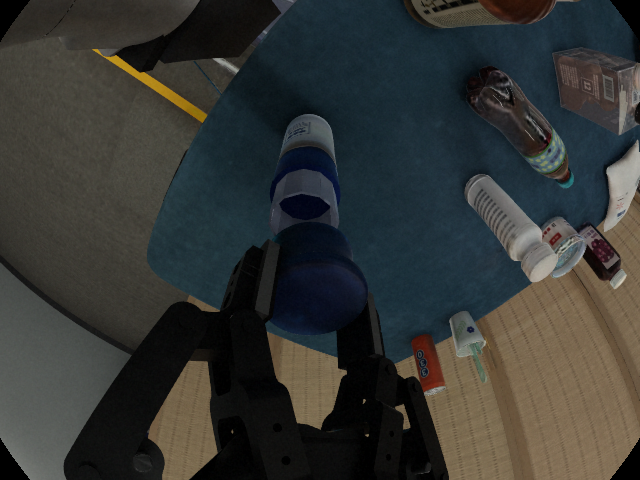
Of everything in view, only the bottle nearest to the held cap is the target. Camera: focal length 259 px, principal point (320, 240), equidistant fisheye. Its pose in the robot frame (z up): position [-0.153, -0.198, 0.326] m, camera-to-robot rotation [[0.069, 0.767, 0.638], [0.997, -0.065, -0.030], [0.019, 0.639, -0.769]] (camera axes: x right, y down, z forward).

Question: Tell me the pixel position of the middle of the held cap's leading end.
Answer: (309, 260)
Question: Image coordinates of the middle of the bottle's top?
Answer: (303, 222)
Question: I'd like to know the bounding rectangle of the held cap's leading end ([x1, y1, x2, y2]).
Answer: [265, 221, 352, 292]
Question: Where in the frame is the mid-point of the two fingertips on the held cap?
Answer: (312, 285)
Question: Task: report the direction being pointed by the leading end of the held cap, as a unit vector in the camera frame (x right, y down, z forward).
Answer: [-0.12, -0.53, 0.84]
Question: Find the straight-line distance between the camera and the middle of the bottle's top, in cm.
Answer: 14.4 cm
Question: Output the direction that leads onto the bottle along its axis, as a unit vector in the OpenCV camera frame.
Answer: [-0.02, -0.64, 0.77]
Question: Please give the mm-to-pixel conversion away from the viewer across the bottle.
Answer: 1.5
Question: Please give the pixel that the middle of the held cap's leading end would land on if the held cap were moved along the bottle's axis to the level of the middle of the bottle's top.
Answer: (309, 238)
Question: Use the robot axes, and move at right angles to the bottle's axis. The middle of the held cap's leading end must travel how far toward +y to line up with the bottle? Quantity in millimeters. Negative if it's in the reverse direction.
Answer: -2.2
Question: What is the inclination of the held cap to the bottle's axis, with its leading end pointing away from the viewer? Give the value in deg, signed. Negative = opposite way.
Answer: +7.8
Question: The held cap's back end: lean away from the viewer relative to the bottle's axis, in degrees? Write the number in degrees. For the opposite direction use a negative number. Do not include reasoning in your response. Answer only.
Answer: -7.8
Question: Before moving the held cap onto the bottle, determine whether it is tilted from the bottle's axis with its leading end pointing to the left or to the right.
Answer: Left
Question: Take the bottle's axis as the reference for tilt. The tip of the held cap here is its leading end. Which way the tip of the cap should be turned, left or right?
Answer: It should be turned to the right.
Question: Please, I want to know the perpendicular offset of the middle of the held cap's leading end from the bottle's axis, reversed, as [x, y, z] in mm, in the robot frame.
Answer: [-11.6, -2.2, 0.0]
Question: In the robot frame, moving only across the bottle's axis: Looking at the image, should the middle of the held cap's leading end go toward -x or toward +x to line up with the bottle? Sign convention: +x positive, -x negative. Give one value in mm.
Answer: -11.6
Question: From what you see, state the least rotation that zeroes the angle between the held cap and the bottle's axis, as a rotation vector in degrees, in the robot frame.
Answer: [6, 7, 0]
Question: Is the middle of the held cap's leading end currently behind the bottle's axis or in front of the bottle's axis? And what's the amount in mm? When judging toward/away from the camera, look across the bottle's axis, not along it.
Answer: 11.3 mm behind
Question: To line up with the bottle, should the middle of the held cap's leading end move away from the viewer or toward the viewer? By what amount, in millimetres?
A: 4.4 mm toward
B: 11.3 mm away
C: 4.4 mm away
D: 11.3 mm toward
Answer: D
